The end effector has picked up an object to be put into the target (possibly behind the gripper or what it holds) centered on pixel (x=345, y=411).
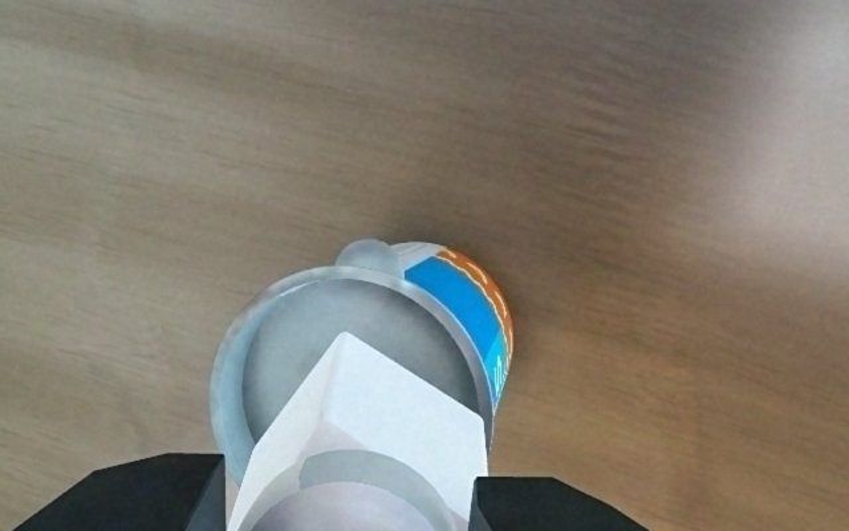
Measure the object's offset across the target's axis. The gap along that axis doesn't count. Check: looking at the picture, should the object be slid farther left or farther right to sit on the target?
Farther left
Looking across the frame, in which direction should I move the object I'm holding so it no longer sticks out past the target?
To the left.
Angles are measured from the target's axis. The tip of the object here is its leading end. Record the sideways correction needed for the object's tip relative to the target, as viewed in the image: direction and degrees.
Right, 12°
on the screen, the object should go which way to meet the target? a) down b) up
b
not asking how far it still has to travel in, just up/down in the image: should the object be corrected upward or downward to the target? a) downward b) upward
b
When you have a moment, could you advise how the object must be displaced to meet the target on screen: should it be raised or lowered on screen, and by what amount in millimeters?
Raised, 0.9 mm
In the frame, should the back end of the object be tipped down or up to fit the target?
down
